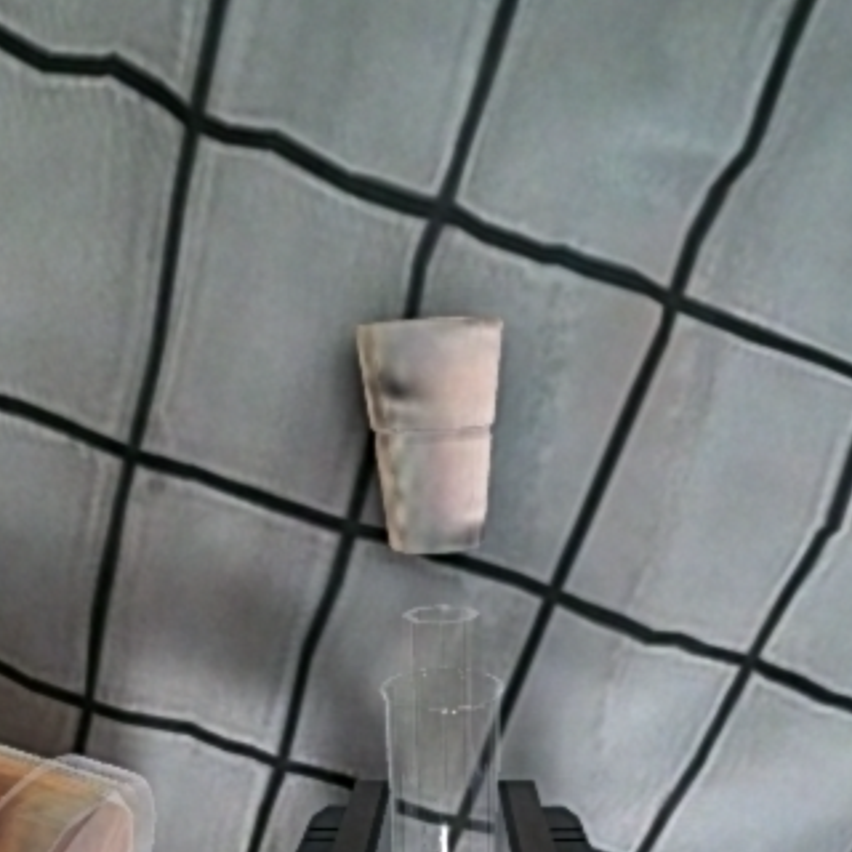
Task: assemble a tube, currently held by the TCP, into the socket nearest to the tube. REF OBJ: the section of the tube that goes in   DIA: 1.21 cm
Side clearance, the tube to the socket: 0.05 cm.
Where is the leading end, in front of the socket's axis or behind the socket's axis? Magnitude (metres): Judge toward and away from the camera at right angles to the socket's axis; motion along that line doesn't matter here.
Unclear from this view: somewhere between 0.005 m in front and 0.005 m behind. A closer look or another angle would help.
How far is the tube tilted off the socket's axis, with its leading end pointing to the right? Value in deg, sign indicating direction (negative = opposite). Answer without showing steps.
1
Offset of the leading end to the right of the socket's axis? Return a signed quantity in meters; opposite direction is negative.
0.000
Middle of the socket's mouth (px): x=436, y=545
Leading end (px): x=440, y=614
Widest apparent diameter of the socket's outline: 83 px
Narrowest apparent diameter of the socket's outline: 15 px
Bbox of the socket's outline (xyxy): [395, 537, 478, 553]
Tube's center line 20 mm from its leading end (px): x=442, y=728
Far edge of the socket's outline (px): x=436, y=537
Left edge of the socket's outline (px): x=394, y=547
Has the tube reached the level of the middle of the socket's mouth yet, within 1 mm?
No
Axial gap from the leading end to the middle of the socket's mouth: 0.011 m
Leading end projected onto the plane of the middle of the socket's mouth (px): x=438, y=545
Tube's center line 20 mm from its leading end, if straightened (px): x=445, y=726
